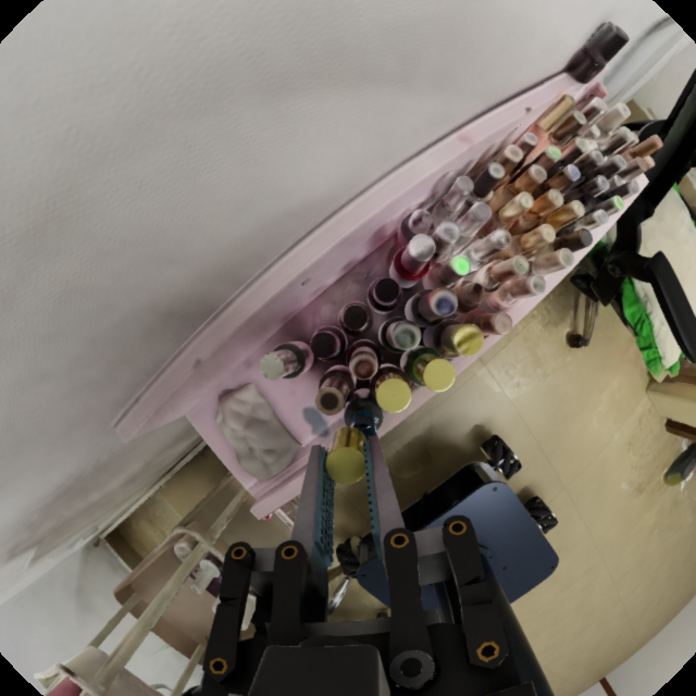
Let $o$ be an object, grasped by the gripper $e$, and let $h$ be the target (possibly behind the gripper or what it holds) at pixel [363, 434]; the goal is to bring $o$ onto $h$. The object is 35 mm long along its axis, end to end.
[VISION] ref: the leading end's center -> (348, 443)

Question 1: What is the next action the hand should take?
Move the object 8.0 mm right and 4.9 mm closer to the camera. Then push it straight on.

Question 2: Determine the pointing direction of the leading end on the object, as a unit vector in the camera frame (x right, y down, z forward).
[0.04, -0.03, 1.00]

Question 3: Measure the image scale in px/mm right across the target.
1.7

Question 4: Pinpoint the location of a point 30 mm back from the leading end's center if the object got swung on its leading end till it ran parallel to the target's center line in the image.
(345, 463)

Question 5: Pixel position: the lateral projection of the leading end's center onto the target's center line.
(363, 436)

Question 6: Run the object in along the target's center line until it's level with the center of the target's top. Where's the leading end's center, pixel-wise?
(349, 440)
